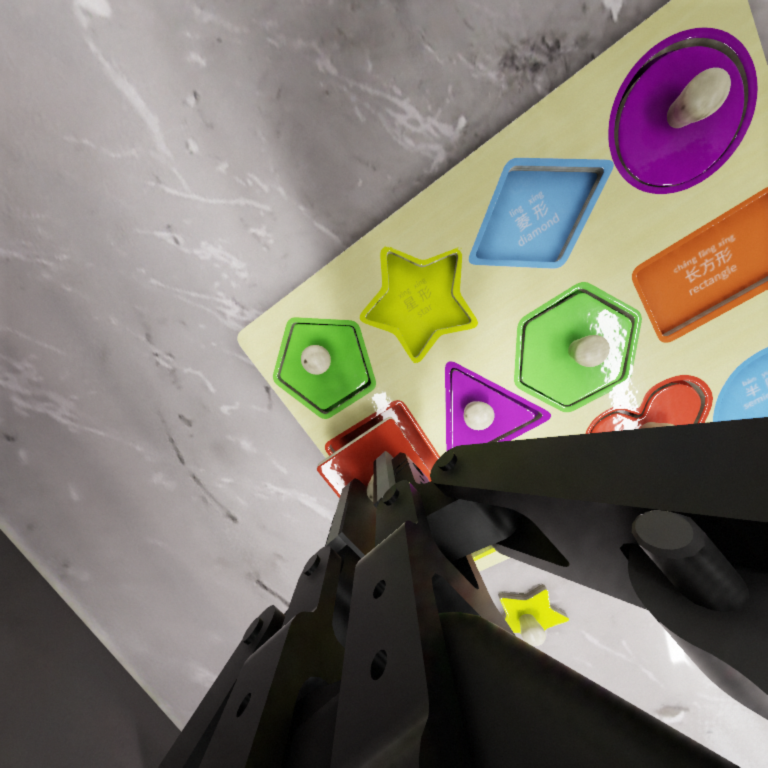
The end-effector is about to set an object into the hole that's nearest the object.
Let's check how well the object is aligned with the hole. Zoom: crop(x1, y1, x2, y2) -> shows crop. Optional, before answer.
crop(280, 360, 470, 550)
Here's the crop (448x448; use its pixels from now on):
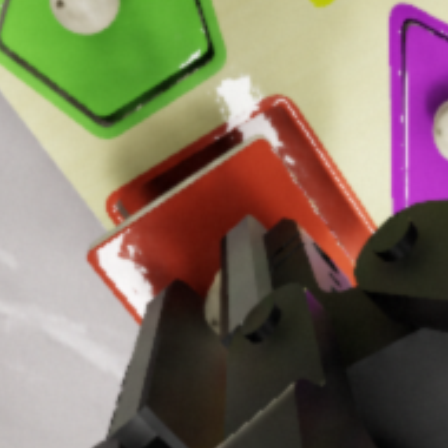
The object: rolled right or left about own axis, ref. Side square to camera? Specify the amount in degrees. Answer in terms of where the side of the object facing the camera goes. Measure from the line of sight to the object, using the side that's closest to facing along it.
25 deg left
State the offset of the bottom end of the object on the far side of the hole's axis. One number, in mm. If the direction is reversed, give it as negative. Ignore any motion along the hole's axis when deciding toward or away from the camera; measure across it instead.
1.3
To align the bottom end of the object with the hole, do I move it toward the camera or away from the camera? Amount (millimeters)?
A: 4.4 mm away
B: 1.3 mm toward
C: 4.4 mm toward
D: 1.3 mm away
B
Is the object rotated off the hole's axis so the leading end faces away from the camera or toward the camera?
Away
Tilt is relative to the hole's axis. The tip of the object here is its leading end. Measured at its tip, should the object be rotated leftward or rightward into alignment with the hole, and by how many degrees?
Rightward, 9°
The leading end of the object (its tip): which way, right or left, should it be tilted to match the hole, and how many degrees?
Right, 9°
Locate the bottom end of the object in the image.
(231, 266)
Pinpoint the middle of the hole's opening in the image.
(249, 233)
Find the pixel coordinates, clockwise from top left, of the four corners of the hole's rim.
(110, 203), (280, 100), (389, 264), (222, 353)
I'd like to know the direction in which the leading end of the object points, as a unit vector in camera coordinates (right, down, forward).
[-0.11, -0.19, 0.98]
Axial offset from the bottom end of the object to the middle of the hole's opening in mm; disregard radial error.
11.0 mm
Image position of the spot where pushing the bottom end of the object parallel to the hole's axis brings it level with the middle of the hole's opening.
(235, 237)
